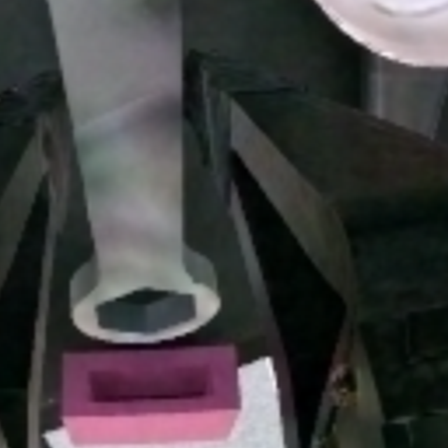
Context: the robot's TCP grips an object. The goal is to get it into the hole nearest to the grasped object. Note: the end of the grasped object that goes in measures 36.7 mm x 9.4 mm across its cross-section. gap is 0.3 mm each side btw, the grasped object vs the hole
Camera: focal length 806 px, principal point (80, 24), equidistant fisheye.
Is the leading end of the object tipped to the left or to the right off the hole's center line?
Right
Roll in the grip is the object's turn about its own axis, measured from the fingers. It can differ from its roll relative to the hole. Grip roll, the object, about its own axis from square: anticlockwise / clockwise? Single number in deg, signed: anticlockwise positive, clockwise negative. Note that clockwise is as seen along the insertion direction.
1
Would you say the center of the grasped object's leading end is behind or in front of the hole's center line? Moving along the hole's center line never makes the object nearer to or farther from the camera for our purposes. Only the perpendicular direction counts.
Behind
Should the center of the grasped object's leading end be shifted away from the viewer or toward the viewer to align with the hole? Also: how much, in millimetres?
8.6 mm toward
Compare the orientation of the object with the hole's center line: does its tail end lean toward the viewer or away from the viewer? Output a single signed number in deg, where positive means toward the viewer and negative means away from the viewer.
-4
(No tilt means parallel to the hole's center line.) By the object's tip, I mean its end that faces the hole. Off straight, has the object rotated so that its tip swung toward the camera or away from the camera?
Toward the camera
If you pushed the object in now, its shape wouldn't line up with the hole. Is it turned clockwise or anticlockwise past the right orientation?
It's turned anticlockwise past it.
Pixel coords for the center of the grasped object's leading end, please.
(147, 326)
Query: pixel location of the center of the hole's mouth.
(150, 383)
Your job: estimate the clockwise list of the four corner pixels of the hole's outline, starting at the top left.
(87, 370), (212, 364), (214, 396), (87, 402)
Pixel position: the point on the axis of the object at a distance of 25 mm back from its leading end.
(144, 285)
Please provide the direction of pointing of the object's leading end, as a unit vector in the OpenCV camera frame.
[0.10, 0.72, 0.69]
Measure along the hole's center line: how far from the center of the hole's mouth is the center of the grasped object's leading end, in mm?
Unclear from this far: probably 14 to 40 mm. A closer look would help.
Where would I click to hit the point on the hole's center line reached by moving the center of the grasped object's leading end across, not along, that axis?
(151, 356)
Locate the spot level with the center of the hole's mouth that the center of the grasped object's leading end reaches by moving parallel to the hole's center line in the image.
(147, 357)
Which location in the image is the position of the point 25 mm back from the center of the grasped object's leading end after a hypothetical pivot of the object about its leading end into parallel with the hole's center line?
(147, 292)
